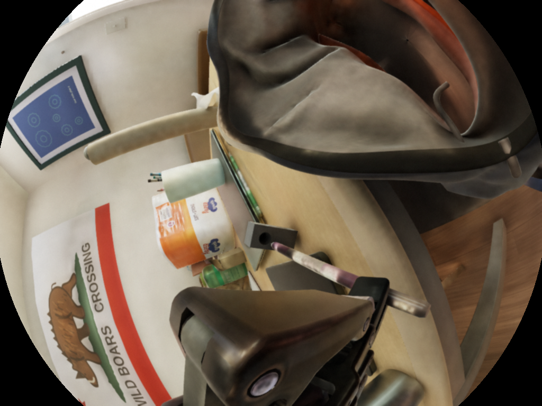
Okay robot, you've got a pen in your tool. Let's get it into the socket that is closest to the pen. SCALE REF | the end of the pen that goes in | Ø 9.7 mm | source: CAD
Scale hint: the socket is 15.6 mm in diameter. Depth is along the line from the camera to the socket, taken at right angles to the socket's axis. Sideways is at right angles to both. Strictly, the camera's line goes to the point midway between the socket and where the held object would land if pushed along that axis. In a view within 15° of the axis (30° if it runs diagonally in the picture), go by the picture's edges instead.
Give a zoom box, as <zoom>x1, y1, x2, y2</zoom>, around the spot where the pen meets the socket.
<zoom>220, 190, 320, 290</zoom>
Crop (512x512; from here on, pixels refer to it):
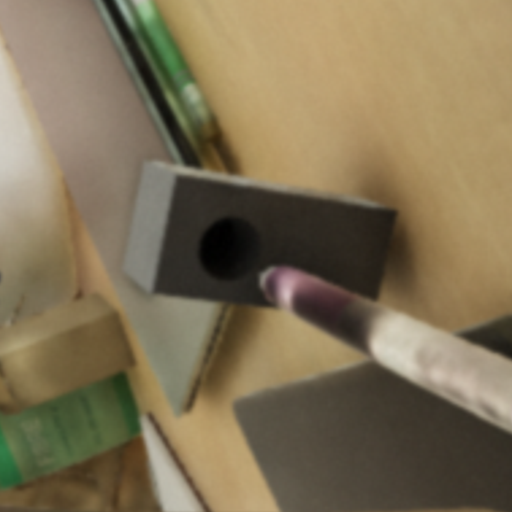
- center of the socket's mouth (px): [230, 249]
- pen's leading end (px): [260, 274]
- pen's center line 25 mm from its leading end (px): [309, 299]
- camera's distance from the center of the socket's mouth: 23.1 cm
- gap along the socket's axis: 0.2 mm
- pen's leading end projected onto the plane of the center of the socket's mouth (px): [259, 274]

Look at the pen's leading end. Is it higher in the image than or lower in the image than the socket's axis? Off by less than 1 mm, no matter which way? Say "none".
lower

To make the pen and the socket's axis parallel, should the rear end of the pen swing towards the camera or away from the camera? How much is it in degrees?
1 degree towards

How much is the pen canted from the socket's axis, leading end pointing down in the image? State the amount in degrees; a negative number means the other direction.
1

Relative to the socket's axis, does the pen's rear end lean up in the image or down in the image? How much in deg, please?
1 degree up

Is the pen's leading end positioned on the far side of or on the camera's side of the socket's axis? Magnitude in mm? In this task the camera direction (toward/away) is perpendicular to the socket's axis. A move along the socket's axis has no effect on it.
10.2 mm to the far side
